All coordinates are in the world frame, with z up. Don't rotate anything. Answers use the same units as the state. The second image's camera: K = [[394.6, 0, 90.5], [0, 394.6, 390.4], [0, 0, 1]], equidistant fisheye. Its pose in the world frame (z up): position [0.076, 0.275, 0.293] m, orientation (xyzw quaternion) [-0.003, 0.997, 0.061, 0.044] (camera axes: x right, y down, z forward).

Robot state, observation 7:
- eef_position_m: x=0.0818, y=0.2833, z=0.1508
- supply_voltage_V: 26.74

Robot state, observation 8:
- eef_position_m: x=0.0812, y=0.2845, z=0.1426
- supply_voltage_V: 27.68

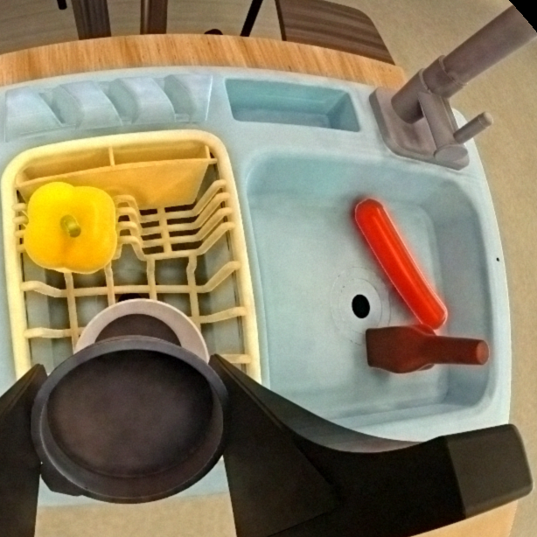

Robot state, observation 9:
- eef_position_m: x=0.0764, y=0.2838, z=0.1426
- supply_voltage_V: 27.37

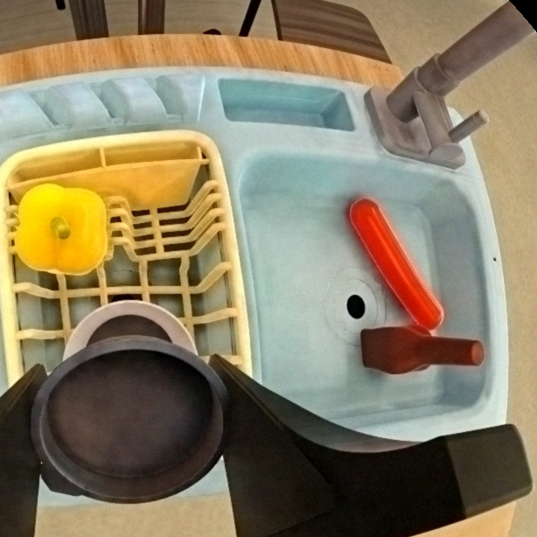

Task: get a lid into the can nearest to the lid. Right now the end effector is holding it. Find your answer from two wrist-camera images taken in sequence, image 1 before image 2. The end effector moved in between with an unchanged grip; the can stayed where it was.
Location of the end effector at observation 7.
x=0.0818, y=0.2833, z=0.1508

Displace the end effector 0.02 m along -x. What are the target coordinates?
x=0.0564, y=0.2838, z=0.1426
